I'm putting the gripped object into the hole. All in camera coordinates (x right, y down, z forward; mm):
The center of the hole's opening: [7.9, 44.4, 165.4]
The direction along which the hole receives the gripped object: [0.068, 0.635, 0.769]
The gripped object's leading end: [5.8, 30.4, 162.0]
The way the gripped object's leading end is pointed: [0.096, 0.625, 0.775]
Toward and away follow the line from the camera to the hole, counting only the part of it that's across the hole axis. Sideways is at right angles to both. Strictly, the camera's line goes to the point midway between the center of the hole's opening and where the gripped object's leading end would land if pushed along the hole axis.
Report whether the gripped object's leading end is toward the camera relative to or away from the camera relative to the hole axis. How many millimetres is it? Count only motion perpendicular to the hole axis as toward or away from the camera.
8.7 mm away
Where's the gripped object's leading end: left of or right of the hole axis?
Left
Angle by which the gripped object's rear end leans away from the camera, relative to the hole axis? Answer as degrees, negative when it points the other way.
-1
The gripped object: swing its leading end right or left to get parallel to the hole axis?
Left
